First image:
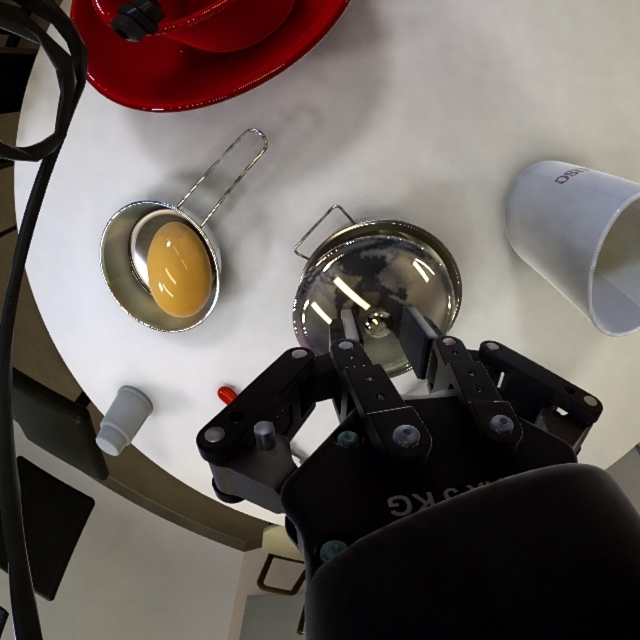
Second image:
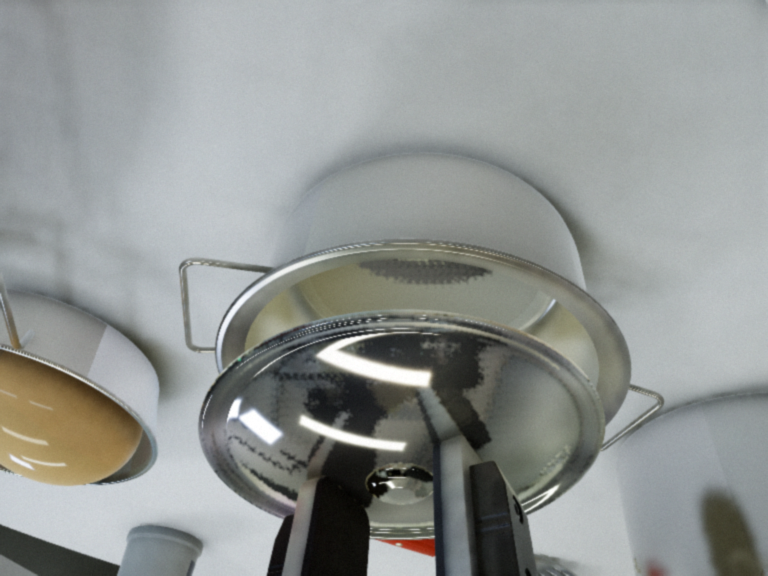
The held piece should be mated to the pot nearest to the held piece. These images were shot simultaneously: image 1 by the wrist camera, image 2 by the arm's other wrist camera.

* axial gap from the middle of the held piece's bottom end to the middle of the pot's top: 14.3 mm
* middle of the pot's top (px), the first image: [381, 301]
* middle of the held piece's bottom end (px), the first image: [376, 316]
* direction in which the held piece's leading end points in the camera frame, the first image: [-0.04, -0.50, 0.87]
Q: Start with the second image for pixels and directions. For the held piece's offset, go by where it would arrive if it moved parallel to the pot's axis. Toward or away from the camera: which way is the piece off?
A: Away from the camera
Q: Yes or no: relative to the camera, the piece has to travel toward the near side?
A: Yes
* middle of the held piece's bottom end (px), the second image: [400, 447]
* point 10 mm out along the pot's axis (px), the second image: [414, 424]
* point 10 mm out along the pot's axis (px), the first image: [383, 310]
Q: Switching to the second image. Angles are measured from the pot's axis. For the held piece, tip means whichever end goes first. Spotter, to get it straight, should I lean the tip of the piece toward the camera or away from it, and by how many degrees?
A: Toward the camera, 4°
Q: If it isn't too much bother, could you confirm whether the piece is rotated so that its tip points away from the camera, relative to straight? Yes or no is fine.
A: Yes
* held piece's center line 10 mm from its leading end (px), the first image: [379, 325]
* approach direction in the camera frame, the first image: [0.07, -0.52, 0.85]
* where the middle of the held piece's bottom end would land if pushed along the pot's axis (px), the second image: [404, 395]
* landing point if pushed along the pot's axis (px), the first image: [374, 303]
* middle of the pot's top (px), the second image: [416, 388]
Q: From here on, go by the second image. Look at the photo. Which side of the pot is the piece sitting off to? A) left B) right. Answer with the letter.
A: A
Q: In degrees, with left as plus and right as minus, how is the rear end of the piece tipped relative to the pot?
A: -5°
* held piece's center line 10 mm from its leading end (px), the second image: [401, 487]
